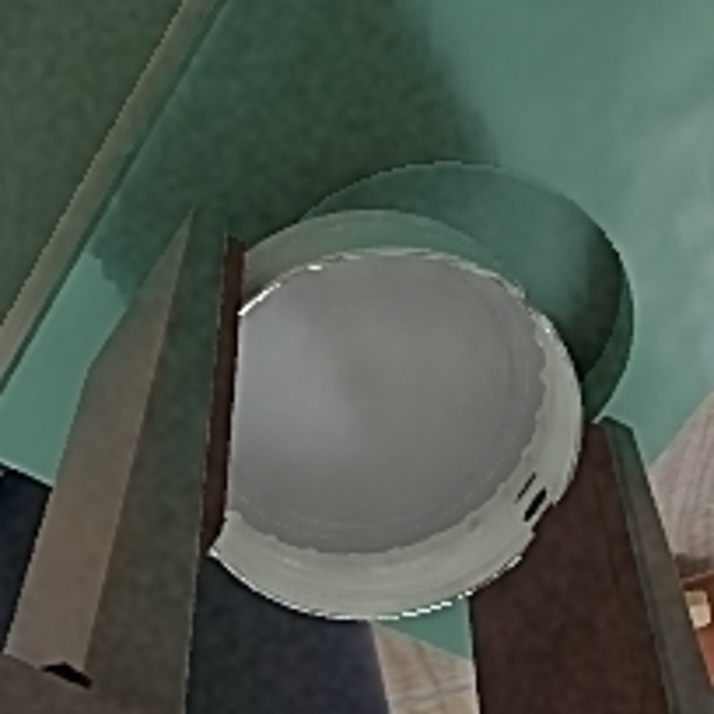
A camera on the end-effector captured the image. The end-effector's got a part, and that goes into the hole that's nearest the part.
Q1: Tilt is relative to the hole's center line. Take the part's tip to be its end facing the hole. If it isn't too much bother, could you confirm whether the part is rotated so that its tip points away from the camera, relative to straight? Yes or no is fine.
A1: Yes
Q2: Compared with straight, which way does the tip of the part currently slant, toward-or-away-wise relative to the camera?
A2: Away from the camera
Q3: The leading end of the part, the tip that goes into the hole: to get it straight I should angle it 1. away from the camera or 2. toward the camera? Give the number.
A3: 2
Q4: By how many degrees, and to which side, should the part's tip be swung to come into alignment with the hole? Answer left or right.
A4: 7 degrees, right
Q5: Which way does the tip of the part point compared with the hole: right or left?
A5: Left
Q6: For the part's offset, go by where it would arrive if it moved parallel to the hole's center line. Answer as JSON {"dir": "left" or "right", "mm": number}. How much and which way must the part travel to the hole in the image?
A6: {"dir": "right", "mm": 9}
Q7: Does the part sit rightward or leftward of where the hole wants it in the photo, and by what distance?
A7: Leftward, 9 mm
